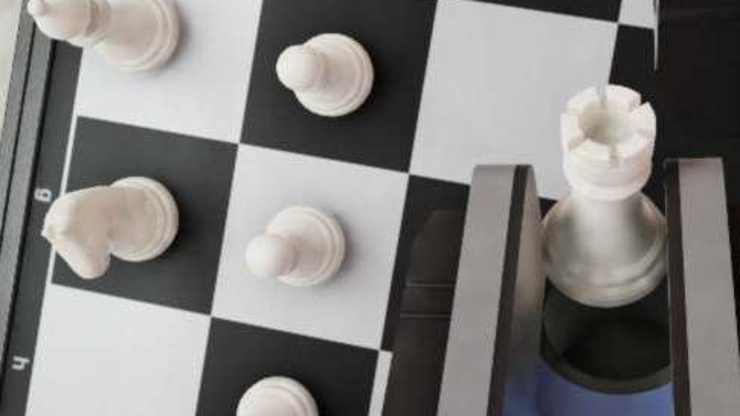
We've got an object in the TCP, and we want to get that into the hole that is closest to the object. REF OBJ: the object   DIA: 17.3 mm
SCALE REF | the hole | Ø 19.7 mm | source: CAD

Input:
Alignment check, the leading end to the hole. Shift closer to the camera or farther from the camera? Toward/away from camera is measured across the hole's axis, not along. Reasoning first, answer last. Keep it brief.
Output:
Leading end at [604, 250], hole at [619, 313]
Gap along the axis ≈ 4.4 mm
Pushed straight in, it lands at [605, 270]
Its miss has a component of 44.2 px farther from the camera
Scale that way ≈ 6.25 px/mm
Offset = 44.2 / 6.25 = 7.1 mm
Answer: Closer
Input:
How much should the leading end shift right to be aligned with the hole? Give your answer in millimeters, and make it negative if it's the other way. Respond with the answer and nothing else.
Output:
1.4
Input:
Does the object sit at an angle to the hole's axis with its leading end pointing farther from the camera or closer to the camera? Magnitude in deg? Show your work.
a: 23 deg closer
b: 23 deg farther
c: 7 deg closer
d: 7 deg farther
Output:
Leading end at [604, 250]
20 mm back along its center line: [607, 165]
If it were straight, that would be at [596, 149]
The difference has a component of 15.2 px closer to the camera
At about 6.34 px/mm, that's 15.2 / 6.34 = 2.4 mm
Its tail end leans asin(2.4 / 20) = 7° that way, so its leading end points farther from the camera
Answer: d
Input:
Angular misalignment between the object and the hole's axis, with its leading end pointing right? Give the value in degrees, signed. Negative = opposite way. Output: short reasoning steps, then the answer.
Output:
Leading end at [604, 250]
20 mm back along its center line: [607, 165]
If it were straight, that would be at [596, 149]
The difference has a component of 9.0 px right
At about 8.53 px/mm, that's 9.0 / 8.53 = 1.1 mm
Its tail end leans asin(1.1 / 20) = 3° that way, so its leading end points left
Answer: -3
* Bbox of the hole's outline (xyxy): [543, 253, 695, 380]
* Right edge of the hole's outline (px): [695, 309]
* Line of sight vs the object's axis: 30 deg
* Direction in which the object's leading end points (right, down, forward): [0.07, 0.58, 0.81]
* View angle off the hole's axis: 33 deg
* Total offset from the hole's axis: 7.2 mm
